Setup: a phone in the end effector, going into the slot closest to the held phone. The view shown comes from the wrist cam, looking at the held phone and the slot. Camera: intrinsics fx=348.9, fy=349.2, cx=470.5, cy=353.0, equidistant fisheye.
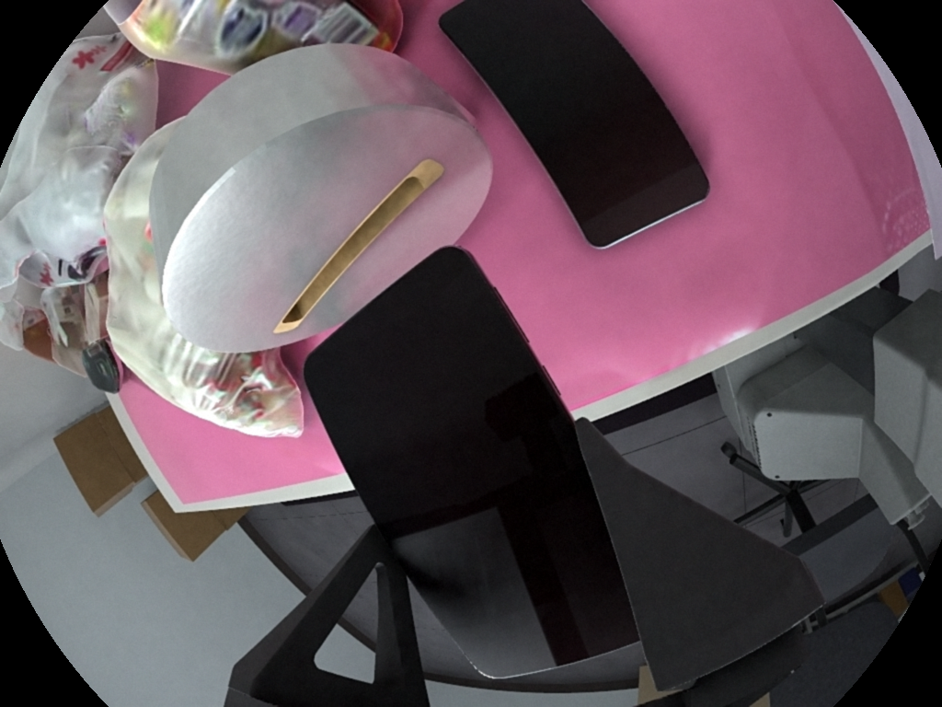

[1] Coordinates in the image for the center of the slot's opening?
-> (342, 259)
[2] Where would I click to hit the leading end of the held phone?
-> (370, 305)
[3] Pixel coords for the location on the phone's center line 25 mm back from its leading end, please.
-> (400, 365)
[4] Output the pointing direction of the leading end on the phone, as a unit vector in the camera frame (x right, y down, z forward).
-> [-0.49, -0.85, 0.18]
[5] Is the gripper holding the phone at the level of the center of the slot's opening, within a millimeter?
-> no
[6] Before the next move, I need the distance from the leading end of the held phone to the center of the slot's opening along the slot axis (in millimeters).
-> 20
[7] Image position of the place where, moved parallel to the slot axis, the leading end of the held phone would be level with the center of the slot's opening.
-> (346, 261)
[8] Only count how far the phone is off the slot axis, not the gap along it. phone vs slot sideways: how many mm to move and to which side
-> 1 mm, left
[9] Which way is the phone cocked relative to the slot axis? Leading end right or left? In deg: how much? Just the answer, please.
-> 3° right
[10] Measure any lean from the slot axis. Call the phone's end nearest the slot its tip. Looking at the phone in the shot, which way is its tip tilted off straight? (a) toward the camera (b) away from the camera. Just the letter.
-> b
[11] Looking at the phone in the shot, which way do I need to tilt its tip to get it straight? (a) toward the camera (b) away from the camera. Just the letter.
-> a
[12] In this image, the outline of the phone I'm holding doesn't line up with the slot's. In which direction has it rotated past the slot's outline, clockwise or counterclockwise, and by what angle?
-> Clockwise, 11°.
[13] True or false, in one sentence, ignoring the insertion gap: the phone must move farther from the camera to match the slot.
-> False, it must not move farther from the camera.
